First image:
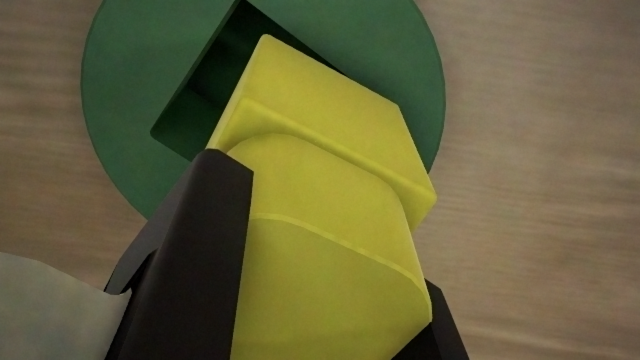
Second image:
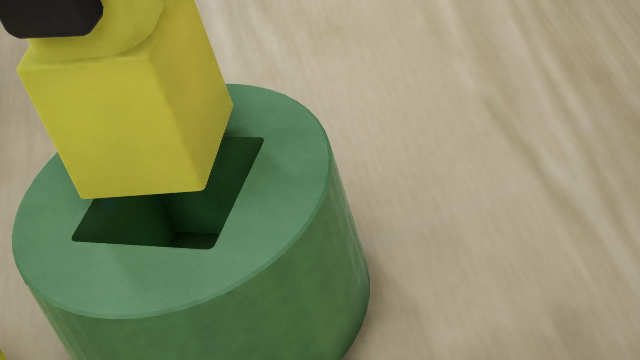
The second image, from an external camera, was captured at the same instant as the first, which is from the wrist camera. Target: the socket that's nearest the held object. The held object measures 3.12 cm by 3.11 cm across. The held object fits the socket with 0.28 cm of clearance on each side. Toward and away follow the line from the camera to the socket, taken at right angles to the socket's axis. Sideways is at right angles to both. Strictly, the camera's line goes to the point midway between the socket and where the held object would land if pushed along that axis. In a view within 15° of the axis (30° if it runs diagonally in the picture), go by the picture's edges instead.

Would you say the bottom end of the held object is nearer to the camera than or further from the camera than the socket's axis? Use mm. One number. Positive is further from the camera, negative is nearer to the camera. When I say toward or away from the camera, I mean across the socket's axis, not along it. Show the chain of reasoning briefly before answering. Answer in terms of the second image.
The second image: leading end at [158, 151], socket at [169, 188]
The first image: leading end at [297, 134], socket at [263, 119]
Let g be the gap along the axis, d the offset away from the second image's camera, and s the offset to the right in the second image
s ≈ 1.3 mm
In the second image it looks 9.1 mm out along the axis: 0.78 g + 0.63 d = 9.1
In the first image it looks 7.6 mm across the axis (right is positive): 0.95 d + 0.32 s = 7.6
Solving: g = 5.6 mm, d = 7.6 mm
So: 7.6

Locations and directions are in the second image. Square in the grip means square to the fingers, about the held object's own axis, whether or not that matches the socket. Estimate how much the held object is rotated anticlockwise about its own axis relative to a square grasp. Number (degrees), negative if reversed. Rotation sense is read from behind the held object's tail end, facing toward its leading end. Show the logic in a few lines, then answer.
Across its leading end, its midline runs from [99, 156] to [220, 145]
Square in the fingers, that would run from [102, 150] to [217, 152]
So it's rolled about 8° anticlockwise
So: 8

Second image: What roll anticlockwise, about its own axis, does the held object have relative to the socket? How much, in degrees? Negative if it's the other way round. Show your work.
Across its leading end, its midline runs from [99, 156] to [220, 145]
Matched to the socket, that would run from [102, 150] to [217, 152]
So it's rolled about 8° anticlockwise
So: 8

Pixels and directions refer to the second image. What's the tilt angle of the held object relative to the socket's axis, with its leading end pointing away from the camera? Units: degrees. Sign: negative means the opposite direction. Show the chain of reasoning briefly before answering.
Leading end at [158, 151]
30 mm back along its center line: [114, 49]
If it were straight, that would be at [115, 51]
The difference has a component of 2.0 px further from the camera
At about 2.42 px/mm, that's 2.0 / 2.42 = 0.8 mm
Its tail end leans asin(0.8 / 30) = 2° that way, so its leading end points nearer to the camera
So: -2

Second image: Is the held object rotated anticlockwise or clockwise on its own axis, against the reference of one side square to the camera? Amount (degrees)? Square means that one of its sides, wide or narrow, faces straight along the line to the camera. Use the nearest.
30° clockwise

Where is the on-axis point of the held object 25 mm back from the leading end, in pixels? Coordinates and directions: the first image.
[294, 192]

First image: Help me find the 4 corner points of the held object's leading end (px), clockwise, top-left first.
[263, 31], [401, 106], [326, 220], [198, 161]

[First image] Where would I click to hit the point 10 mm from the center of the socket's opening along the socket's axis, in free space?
[258, 137]

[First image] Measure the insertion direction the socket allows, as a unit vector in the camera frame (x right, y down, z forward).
[0.01, -0.46, 0.89]

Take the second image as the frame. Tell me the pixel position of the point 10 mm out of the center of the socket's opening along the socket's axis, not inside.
[155, 157]

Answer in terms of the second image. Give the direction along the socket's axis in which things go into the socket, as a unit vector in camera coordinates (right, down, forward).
[0.23, 0.72, 0.65]

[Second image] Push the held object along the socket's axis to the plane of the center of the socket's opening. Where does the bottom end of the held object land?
[166, 168]

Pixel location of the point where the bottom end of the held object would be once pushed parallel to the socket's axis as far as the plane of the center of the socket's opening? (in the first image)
[298, 124]
